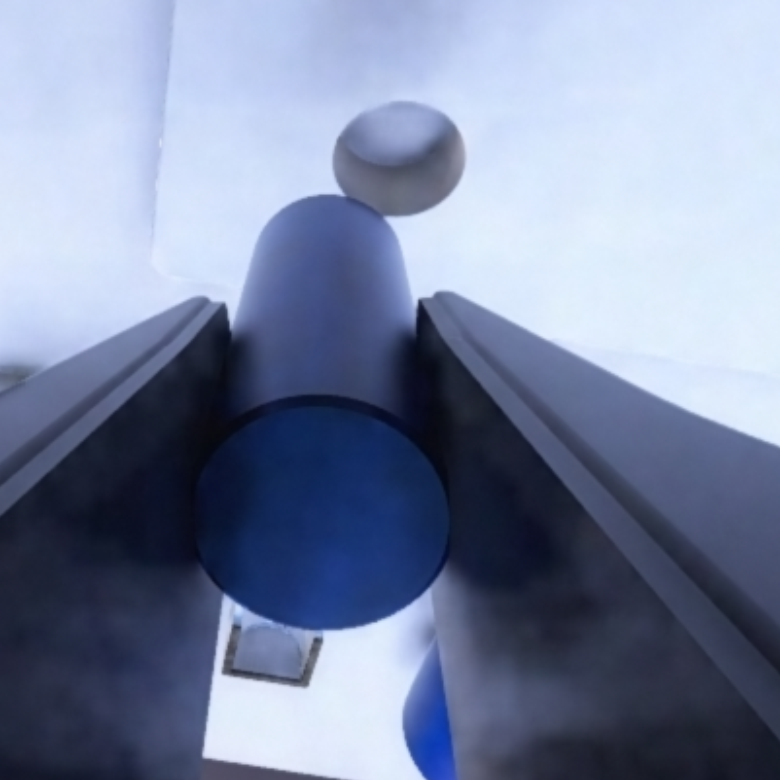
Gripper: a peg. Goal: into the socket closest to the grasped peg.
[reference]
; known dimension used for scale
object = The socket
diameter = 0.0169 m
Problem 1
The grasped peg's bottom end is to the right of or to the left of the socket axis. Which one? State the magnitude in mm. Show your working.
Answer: Leading end at (327, 267), socket at (398, 161)
Gap along the axis ≈ 29.6 mm
Pushed straight in, it lands at (332, 132)
Its miss has a component of 65.8 px left
Scale that way ≈ 7.77 px/mm
Offset = 65.8 / 7.77 = 8.5 mm
Final answer: 8.5 mm left
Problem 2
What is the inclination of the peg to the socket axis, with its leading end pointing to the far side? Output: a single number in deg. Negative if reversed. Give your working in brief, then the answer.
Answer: Leading end at (327, 267)
30 mm back along its center line: (323, 384)
If it were straight, that would be at (319, 483)
The difference has a component of 84.9 px to the near side
At about 8.92 px/mm, that's 84.9 / 8.92 = 9.5 mm
Its tail end leans asin(9.5 / 30) = 18° that way, so its leading end points to the far side
Final answer: 18
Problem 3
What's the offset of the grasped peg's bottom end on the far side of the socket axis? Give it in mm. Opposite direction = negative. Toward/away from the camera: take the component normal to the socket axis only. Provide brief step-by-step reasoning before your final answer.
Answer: Leading end at (327, 267), socket at (398, 161)
Gap along the axis ≈ 29.6 mm
Pushed straight in, it lands at (332, 132)
Its miss has a component of 32.0 px to the near side
Scale that way ≈ 6.81 px/mm
Offset = 32.0 / 6.81 = 4.7 mm
Final answer: -4.7
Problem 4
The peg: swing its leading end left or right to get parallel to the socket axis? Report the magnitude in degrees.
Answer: 1° right
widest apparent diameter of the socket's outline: 132 px
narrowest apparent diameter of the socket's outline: 113 px
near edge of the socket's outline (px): (398, 101)
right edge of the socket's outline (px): (465, 159)
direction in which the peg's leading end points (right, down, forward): [0.09, -0.34, 0.94]
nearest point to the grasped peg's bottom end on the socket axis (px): (408, 300)
